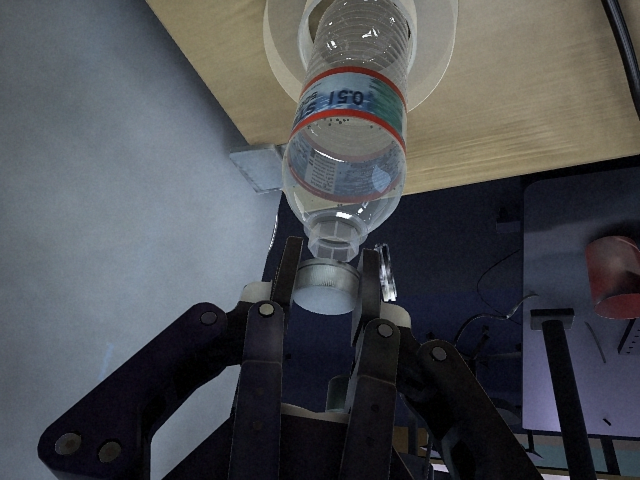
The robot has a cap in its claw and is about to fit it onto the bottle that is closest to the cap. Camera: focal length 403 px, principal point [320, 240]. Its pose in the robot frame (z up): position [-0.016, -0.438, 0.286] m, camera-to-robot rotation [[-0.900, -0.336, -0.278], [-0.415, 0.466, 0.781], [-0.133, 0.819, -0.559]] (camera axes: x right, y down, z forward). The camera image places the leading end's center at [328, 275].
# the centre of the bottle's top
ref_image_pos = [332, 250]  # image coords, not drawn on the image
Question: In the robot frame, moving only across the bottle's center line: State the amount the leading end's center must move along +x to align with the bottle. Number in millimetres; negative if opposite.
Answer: -2.5
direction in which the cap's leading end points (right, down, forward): [0.13, -0.82, 0.56]
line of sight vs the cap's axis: 61°
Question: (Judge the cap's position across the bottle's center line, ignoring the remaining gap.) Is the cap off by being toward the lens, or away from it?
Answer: Toward the lens, 5.1 mm.
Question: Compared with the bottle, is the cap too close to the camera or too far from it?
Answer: Too close
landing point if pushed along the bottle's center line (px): [332, 244]
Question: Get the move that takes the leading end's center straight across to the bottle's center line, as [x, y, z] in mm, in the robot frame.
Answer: [-2.5, 4.5, 0.0]
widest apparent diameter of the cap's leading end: 67 px
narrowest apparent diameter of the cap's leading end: 33 px
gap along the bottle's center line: 16.4 mm
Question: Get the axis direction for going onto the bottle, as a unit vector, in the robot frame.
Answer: [0.00, 0.00, -1.00]
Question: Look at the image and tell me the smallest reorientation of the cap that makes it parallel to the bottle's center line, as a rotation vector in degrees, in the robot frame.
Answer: [0, 0, 0]
